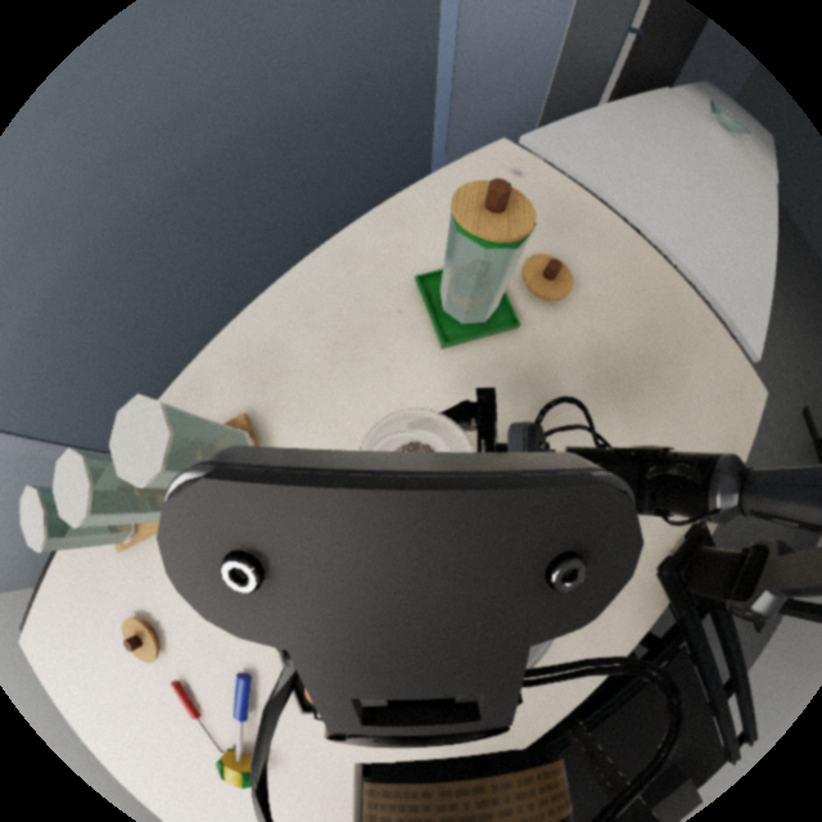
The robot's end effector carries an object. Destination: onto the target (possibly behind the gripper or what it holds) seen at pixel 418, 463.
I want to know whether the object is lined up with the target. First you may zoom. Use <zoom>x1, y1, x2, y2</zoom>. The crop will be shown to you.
<zoom>320, 380, 470, 530</zoom>
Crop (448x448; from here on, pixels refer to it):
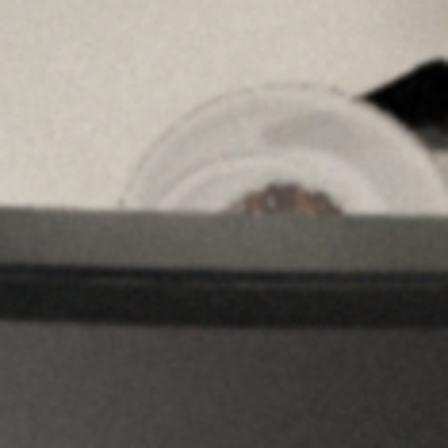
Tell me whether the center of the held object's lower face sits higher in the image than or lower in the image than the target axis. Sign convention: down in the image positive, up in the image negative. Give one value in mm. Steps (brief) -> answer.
Bottom at [252, 270], target at [294, 248]
Gap along the axis ≈ 4.1 mm
Pushed straight on, it lands at [253, 271]
Its miss has a component of 23.0 px down in the image
Scale that way ≈ 4.98 px/mm
Offset = 23.0 / 4.98 = 4.6 mm
=> +4.6
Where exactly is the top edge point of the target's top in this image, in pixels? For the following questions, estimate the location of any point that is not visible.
[293, 146]
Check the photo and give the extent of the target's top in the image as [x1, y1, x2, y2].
[192, 147, 395, 349]
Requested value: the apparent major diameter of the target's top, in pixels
205
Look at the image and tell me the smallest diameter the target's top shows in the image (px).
199
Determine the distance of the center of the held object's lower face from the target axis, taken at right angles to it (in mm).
9.4
